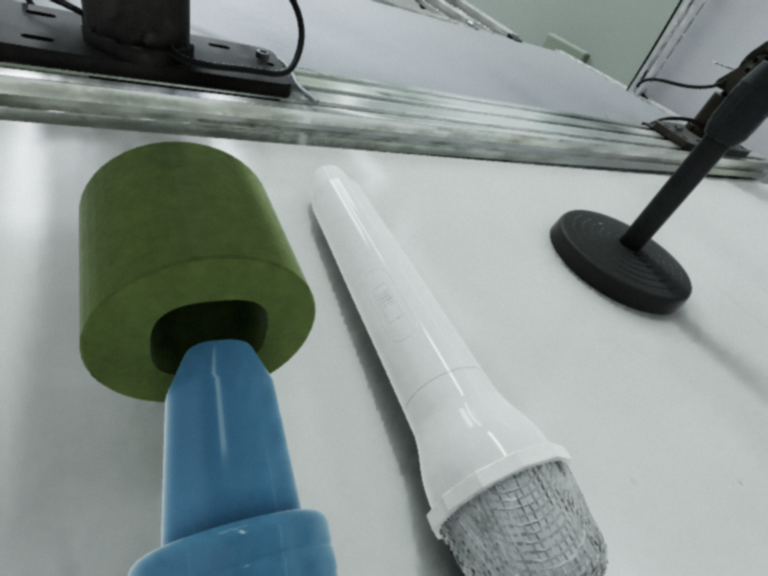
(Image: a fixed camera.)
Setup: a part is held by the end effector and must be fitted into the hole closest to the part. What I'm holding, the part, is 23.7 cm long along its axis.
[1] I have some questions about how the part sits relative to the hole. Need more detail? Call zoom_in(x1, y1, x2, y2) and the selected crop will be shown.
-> zoom_in(40, 106, 510, 576)
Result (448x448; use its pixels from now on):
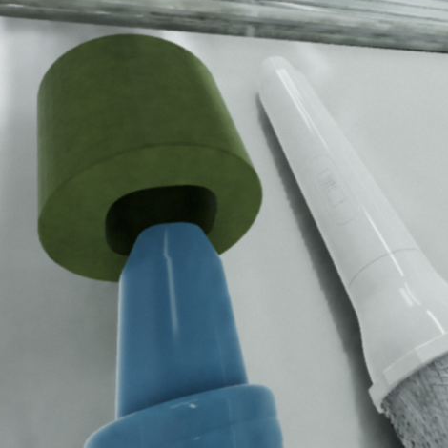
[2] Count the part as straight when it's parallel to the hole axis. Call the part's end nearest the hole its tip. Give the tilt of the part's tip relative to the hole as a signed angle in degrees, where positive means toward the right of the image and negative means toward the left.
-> +7°
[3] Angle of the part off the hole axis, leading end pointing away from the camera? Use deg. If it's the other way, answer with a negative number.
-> -8
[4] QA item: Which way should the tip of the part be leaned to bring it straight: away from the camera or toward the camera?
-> The tip should be leaned 8° away from the camera.
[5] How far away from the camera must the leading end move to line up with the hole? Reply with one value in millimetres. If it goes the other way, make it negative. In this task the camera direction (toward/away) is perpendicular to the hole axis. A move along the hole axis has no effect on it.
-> -3
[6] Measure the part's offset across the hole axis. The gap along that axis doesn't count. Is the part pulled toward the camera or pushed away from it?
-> pushed
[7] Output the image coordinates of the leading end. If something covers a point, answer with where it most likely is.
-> [169, 240]
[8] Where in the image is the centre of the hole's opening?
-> [164, 222]
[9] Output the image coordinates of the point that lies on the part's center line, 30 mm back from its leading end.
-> [182, 380]
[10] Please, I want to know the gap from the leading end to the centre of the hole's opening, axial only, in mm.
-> 3 mm
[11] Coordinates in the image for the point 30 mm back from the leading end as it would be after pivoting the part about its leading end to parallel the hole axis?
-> [200, 368]
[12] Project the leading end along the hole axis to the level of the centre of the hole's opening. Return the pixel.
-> [166, 229]
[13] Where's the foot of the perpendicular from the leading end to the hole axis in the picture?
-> [166, 233]
